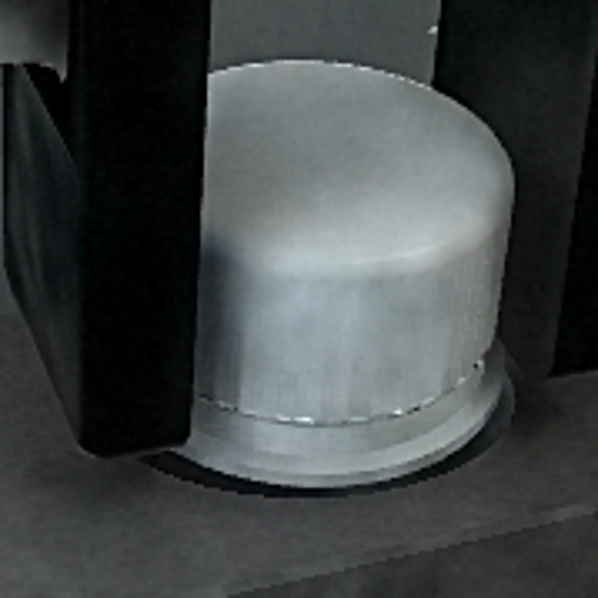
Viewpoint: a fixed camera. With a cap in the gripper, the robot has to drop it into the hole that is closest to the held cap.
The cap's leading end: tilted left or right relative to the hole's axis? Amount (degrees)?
Left, 4°
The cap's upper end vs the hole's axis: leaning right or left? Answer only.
Right
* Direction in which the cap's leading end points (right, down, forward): [-0.08, 0.89, 0.44]
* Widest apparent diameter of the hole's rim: 418 px
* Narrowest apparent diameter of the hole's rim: 192 px
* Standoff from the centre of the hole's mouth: 3.0 mm
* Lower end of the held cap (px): (302, 356)
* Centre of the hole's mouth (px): (306, 392)
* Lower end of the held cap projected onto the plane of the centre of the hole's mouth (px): (302, 397)
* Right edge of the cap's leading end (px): (502, 367)
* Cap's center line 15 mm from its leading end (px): (319, 169)
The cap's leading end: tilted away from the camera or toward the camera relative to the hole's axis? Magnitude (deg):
Away, 12°
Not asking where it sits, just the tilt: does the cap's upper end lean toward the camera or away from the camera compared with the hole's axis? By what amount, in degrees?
Toward, 12°
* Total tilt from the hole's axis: 12°
